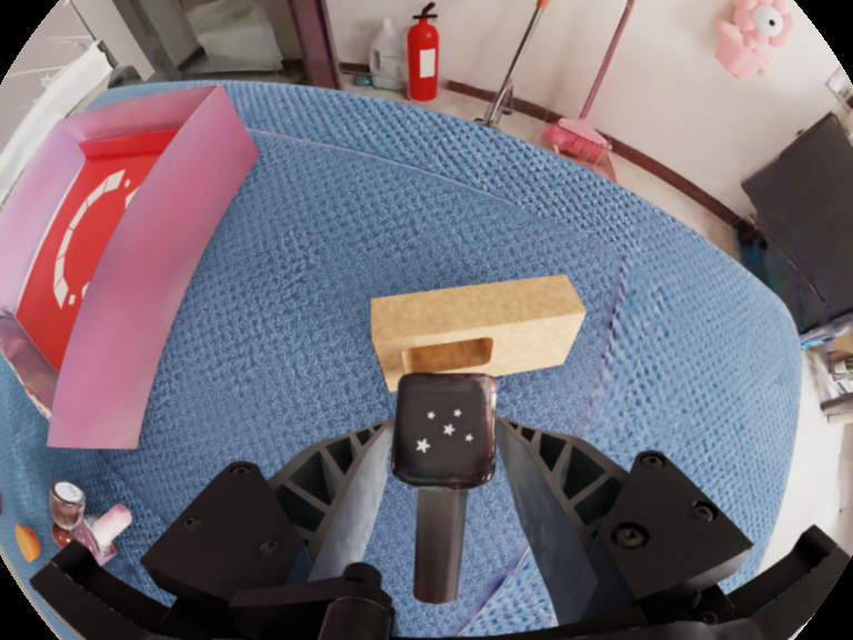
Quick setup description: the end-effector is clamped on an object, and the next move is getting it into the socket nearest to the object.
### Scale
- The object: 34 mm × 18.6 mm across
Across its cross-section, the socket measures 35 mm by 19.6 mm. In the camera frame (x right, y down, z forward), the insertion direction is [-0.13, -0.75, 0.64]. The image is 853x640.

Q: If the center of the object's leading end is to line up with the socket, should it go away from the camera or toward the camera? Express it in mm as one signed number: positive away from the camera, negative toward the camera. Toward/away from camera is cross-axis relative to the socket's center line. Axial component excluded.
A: 4
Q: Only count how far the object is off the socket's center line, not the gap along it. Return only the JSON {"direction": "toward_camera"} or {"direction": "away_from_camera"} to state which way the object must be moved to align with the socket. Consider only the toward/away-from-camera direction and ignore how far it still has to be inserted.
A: {"direction": "away_from_camera"}
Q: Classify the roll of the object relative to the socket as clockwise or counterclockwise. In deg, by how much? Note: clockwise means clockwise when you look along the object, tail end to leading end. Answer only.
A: 8° counterclockwise
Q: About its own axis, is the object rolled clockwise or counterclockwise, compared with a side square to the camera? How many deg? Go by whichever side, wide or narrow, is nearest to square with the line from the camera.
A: 8° counterclockwise
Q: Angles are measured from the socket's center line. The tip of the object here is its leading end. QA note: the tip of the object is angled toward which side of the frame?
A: Right
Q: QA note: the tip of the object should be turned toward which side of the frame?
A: Left
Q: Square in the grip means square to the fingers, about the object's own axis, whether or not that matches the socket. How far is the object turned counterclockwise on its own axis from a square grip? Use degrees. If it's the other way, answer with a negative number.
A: 8
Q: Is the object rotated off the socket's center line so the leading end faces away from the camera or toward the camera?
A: Toward
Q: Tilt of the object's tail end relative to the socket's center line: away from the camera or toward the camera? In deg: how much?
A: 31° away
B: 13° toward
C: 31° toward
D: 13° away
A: D
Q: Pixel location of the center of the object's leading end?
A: (449, 379)
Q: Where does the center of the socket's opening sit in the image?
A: (448, 357)
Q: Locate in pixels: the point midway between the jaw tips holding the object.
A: (445, 423)
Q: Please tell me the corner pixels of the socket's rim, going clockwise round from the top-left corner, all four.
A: (401, 349), (494, 335), (489, 364), (406, 376)
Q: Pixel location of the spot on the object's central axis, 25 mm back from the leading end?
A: (445, 449)
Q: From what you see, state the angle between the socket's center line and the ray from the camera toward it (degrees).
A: 57
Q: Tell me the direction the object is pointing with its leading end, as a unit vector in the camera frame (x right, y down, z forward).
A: [0.06, -0.90, 0.43]
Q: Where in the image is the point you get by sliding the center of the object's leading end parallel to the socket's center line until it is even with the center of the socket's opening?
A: (443, 351)
